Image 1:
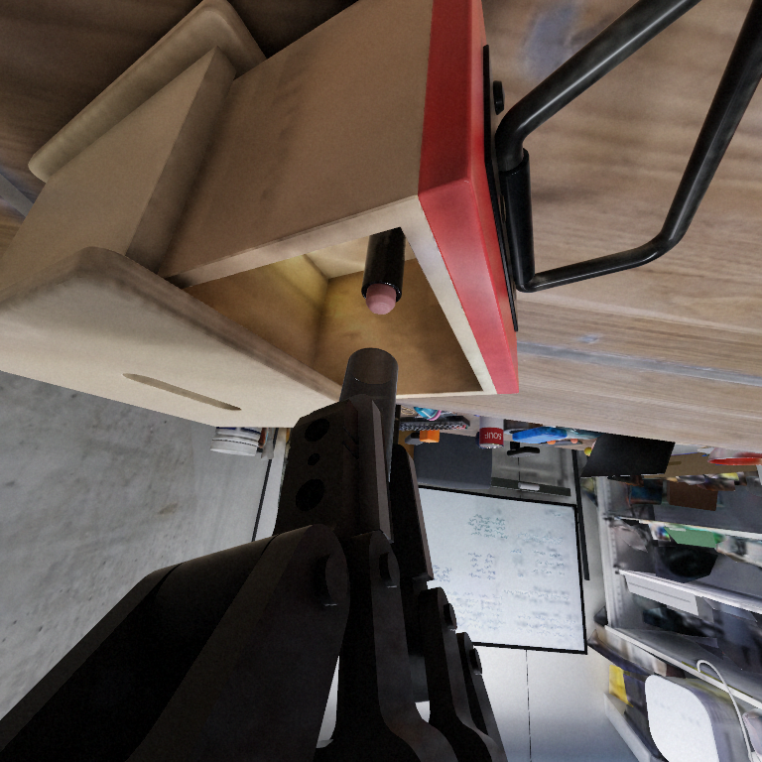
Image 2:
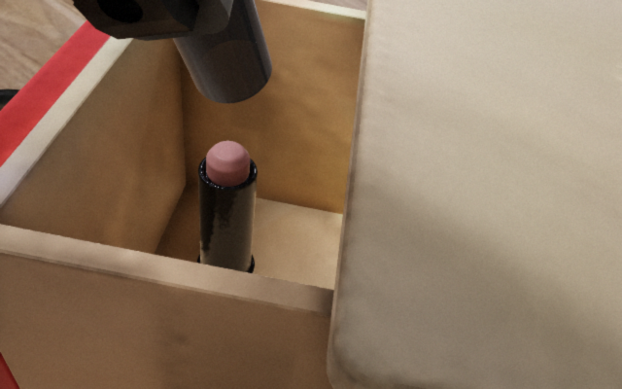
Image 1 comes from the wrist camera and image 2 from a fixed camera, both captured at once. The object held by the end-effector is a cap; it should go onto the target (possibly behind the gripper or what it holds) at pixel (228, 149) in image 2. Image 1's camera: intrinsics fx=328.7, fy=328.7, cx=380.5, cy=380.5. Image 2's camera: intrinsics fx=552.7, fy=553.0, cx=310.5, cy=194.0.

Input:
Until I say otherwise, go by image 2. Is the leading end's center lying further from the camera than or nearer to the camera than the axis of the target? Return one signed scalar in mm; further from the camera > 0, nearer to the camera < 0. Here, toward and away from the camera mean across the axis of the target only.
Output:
1

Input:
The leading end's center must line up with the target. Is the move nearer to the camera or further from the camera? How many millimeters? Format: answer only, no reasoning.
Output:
1 mm nearer

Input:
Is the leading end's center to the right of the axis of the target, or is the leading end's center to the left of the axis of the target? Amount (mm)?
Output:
0 mm

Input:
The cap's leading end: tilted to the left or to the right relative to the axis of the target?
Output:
right

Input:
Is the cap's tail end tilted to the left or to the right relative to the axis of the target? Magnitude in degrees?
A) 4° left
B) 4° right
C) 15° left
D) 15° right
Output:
C

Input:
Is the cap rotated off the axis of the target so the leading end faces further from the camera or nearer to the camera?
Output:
further

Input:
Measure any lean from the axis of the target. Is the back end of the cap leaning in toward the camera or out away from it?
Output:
toward

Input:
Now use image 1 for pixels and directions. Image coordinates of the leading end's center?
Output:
[372, 367]

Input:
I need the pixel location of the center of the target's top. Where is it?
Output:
[379, 309]

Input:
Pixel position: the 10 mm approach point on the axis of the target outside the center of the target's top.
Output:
[376, 332]

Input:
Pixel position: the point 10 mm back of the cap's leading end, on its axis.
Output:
[369, 387]

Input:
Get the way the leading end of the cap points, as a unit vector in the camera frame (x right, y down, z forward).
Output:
[0.09, -0.71, 0.69]

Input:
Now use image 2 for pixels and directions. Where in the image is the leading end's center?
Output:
[233, 70]

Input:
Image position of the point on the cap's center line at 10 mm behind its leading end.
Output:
[221, 41]

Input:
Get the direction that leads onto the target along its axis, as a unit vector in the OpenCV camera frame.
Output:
[-0.13, 0.71, 0.69]

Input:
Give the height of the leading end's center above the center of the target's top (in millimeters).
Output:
24

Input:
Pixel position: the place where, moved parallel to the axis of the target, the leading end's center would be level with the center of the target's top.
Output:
[229, 148]

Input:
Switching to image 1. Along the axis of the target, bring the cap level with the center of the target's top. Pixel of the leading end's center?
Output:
[379, 310]
